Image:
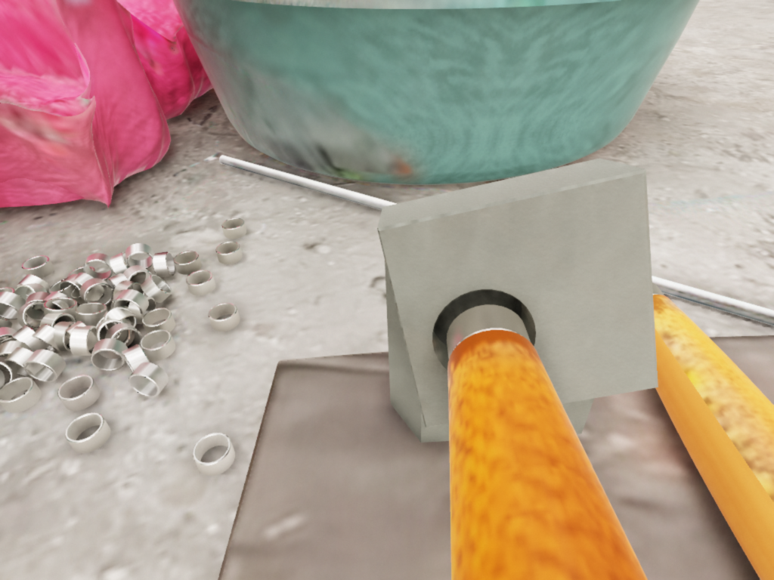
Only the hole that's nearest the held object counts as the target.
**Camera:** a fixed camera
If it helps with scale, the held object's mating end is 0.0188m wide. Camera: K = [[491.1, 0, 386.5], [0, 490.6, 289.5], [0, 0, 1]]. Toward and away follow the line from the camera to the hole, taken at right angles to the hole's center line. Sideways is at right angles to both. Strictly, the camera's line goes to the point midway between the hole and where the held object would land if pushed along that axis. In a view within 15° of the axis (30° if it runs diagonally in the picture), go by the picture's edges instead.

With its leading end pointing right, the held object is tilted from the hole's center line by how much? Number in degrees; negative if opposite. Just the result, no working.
+4
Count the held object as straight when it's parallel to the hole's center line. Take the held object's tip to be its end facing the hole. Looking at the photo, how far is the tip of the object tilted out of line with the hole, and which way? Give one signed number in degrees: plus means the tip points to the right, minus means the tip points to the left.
4°
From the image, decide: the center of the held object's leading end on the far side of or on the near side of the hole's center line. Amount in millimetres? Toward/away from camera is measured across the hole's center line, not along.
Near side, 2.5 mm
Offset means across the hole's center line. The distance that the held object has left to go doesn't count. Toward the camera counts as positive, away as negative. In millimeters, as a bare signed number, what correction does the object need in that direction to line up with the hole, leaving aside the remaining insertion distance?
-2.5
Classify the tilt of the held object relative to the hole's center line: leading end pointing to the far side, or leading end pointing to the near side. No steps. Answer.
Near side
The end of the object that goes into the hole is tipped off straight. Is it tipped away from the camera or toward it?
toward
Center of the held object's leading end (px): (485, 333)
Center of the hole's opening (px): (483, 337)
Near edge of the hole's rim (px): (467, 292)
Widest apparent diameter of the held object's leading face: 77 px
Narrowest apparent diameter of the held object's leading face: 61 px
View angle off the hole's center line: 27 deg
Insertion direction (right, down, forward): [0.04, -0.34, 0.94]
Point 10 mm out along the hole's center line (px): (490, 357)
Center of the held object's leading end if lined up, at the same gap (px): (485, 343)
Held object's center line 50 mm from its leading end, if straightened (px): (543, 496)
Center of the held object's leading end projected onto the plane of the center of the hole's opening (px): (483, 327)
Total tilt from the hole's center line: 12 deg
